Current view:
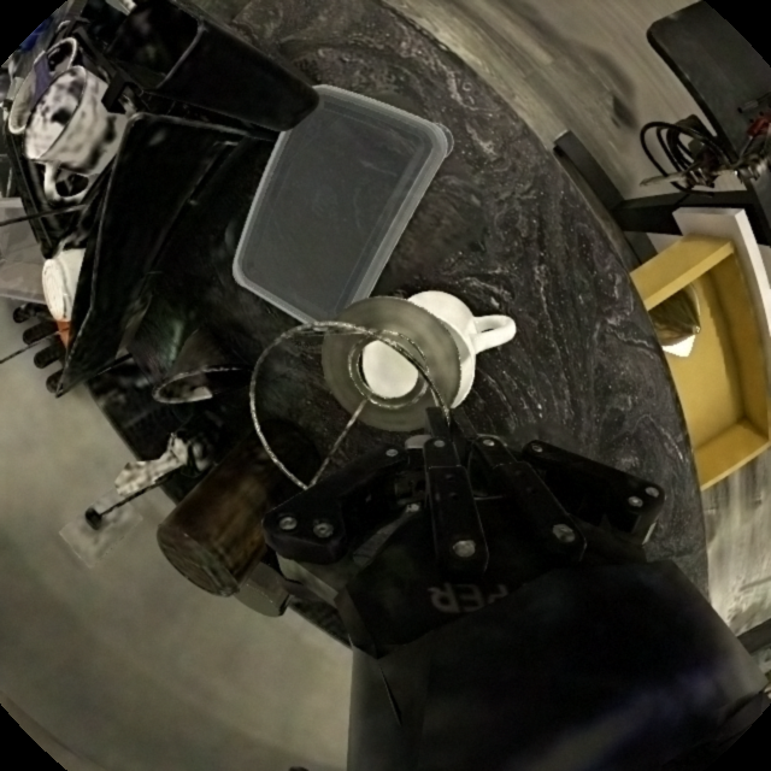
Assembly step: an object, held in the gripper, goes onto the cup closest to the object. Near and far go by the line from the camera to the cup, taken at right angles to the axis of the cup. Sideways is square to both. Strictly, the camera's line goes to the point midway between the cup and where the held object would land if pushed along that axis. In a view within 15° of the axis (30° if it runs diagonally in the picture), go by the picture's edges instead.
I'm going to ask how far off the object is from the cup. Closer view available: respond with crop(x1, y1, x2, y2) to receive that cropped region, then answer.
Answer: crop(270, 220, 550, 500)
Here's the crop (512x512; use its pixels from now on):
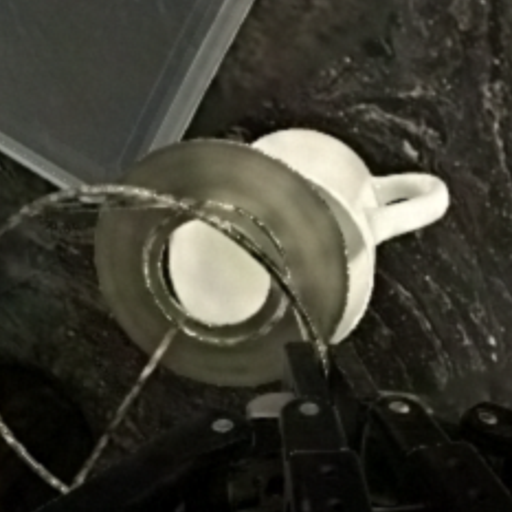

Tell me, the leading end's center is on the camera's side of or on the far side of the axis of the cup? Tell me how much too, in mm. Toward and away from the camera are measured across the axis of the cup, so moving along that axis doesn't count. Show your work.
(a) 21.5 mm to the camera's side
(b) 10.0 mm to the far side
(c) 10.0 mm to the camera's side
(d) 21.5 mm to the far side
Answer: Leading end at (215, 271), cup at (267, 270)
Gap along the axis ≈ 3.7 mm
Pushed straight on, it lands at (217, 267)
Its miss has a component of 23.8 px away from the camera
Scale that way ≈ 2.39 px/mm
Offset = 23.8 / 2.39 = 10.0 mm
Final answer: b

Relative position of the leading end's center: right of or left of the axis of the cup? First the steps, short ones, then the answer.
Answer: Leading end at (215, 271), cup at (267, 270)
Gap along the axis ≈ 3.7 mm
Pushed straight on, it lands at (217, 267)
Its miss has a component of 43.2 px left
Scale that way ≈ 2.68 px/mm
Offset = 43.2 / 2.68 = 16.1 mm
Final answer: Left

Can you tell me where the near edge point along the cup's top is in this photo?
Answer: (322, 182)

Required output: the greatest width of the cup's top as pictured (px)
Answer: 212

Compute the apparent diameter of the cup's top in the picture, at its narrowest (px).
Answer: 190

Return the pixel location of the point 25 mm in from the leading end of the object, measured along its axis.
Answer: (193, 300)

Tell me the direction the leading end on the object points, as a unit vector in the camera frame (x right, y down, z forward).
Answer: [0.30, -0.43, 0.85]

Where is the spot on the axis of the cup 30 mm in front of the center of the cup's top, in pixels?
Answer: (248, 306)

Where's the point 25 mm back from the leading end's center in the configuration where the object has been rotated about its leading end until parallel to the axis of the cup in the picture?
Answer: (194, 301)

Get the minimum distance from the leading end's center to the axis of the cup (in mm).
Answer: 18.9
